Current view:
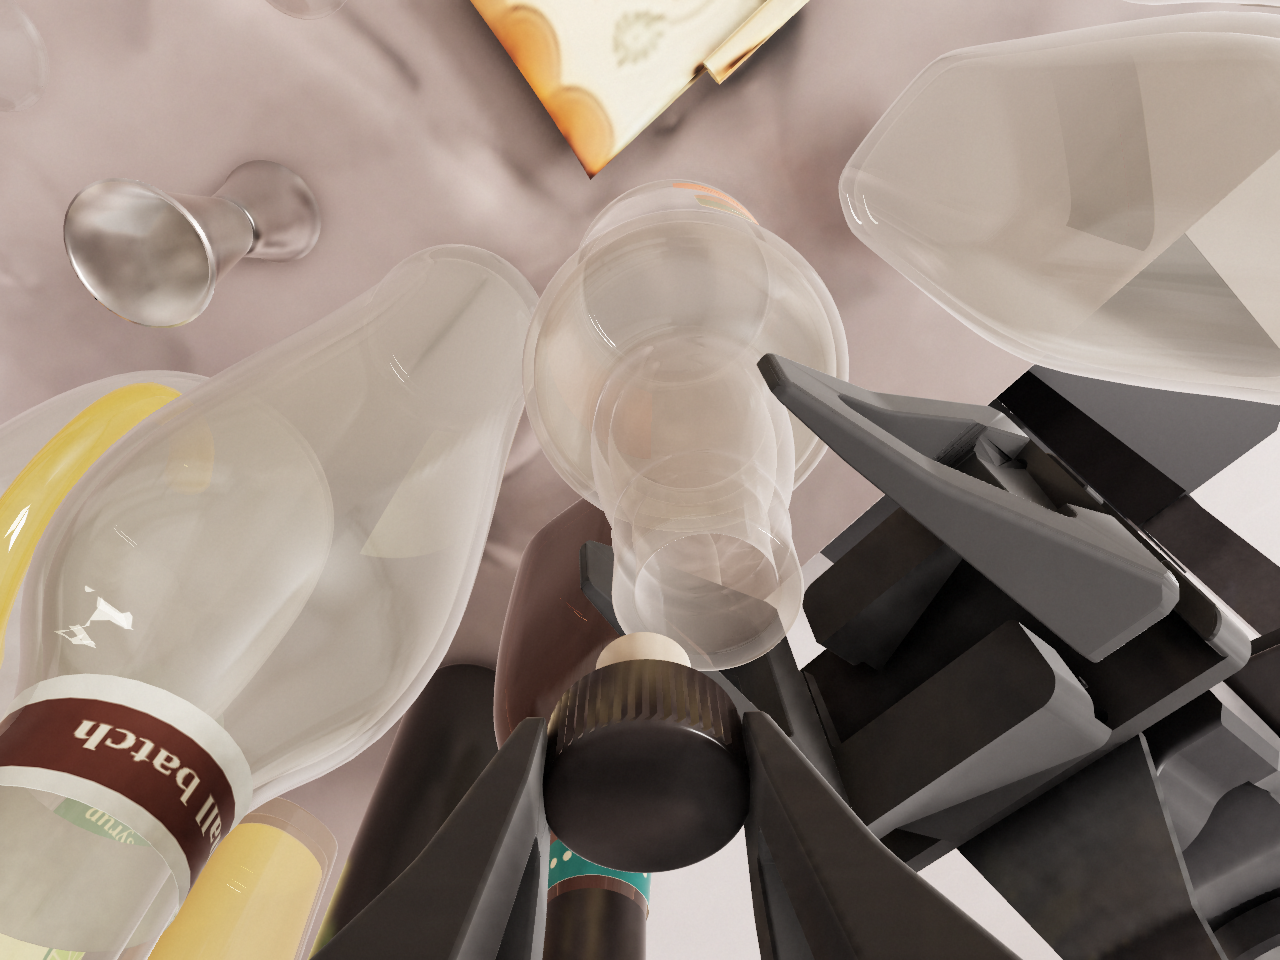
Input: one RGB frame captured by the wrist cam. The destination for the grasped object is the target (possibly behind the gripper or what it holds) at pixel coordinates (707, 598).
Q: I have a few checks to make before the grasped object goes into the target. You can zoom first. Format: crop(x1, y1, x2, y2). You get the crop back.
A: crop(380, 370, 890, 880)
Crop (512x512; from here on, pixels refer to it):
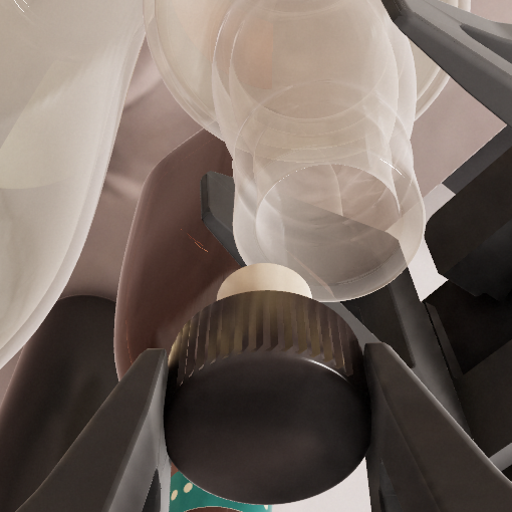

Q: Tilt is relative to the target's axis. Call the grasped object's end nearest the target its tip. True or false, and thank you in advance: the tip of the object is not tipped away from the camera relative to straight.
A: False

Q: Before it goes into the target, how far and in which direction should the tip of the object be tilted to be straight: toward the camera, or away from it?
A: 2° toward the camera

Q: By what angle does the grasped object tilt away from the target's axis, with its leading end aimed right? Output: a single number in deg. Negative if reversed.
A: -2

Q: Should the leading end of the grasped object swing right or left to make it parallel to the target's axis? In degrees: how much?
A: Right, 2°

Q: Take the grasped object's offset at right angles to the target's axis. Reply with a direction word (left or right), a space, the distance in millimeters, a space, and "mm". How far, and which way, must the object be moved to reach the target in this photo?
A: right 10.7 mm

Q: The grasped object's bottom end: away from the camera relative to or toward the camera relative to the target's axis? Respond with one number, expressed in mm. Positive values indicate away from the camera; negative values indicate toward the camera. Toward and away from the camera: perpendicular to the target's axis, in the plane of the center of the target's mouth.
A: 12.4

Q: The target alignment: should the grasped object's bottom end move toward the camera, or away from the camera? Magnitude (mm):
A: Toward, 12.4 mm
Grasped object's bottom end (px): (264, 298)
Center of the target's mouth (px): (329, 229)
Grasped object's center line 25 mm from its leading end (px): (267, 421)
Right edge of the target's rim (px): (403, 226)
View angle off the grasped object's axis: 39°
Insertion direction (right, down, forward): [0.01, -0.46, 0.89]
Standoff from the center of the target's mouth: 1.0 mm
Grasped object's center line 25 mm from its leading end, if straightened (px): (262, 425)
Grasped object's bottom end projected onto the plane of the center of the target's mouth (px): (264, 293)
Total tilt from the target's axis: 2°
